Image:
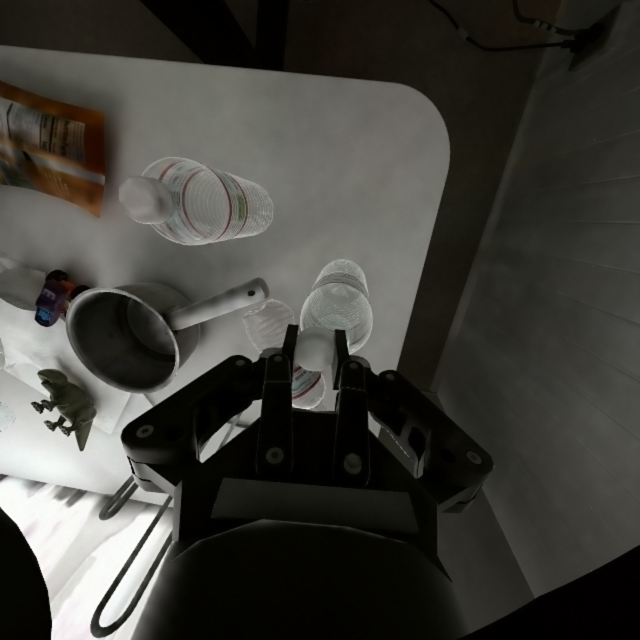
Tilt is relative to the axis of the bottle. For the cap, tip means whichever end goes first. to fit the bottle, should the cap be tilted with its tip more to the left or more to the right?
right
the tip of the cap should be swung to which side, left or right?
right
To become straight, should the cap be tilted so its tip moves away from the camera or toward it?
It should be tilted so its tip moves toward the camera.
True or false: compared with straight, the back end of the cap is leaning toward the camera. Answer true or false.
true
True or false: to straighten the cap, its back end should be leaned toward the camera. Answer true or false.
false
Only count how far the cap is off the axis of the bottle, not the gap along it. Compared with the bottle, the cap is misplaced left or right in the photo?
Left
